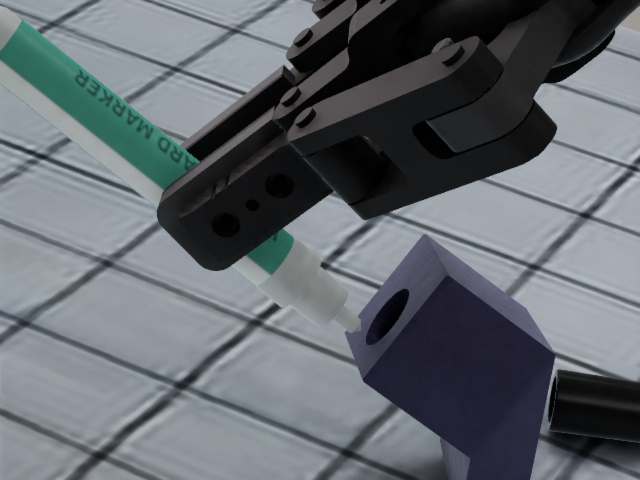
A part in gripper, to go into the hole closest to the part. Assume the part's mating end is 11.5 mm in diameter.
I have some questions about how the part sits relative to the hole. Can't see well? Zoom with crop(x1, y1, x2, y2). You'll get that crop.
crop(210, 260, 430, 480)
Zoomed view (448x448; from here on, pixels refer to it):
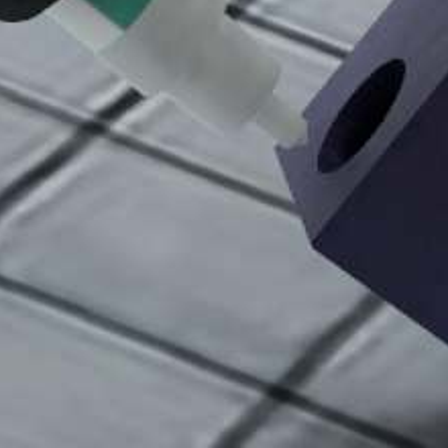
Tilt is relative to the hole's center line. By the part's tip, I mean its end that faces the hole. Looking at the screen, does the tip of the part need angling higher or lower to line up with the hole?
Higher
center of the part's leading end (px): (308, 144)
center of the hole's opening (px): (361, 116)
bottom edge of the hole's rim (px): (320, 172)
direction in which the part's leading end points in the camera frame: [0.75, 0.60, 0.27]
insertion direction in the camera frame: [0.78, 0.57, 0.25]
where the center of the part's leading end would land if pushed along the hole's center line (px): (323, 155)
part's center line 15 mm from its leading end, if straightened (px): (206, 71)
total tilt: 3°
